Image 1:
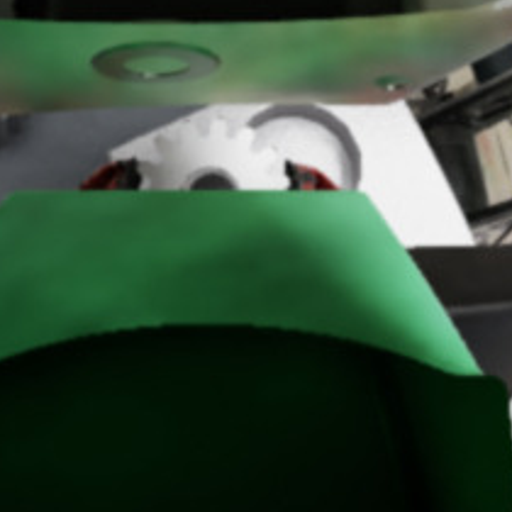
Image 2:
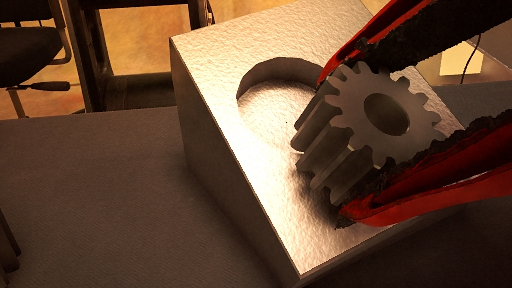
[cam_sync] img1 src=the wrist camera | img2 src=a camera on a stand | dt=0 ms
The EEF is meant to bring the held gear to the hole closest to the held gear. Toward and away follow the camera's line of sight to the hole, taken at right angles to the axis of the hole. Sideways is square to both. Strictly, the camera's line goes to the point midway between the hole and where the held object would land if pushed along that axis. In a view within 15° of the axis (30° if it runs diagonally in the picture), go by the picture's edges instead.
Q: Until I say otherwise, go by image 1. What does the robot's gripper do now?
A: Tilt the held gear's back end 3° left and 11° up in the image, pivoting on its leading end. Move the held gear 28.5 mm right and 13.2 mm up in the image. Then guide it straight in.
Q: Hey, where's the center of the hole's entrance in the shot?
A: x=297, y=162
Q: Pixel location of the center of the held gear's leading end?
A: x=212, y=197
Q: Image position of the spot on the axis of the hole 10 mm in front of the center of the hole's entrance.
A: x=301, y=154
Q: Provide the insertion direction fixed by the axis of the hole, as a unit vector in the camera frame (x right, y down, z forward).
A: [0.08, 0.19, 0.98]
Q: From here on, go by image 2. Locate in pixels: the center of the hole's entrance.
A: x=294, y=101
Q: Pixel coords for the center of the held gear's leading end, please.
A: x=346, y=156
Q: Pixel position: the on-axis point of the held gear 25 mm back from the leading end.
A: x=386, y=114
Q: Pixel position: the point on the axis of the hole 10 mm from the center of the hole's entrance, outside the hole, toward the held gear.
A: x=299, y=86
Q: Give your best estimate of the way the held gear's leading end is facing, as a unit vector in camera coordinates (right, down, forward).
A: [-0.32, 0.53, 0.79]
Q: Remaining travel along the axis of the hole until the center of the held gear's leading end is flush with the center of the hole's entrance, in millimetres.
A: 8.6 mm
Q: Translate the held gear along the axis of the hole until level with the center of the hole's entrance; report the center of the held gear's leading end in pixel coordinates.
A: x=338, y=167
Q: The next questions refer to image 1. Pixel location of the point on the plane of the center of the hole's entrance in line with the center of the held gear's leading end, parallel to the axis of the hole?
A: x=214, y=202
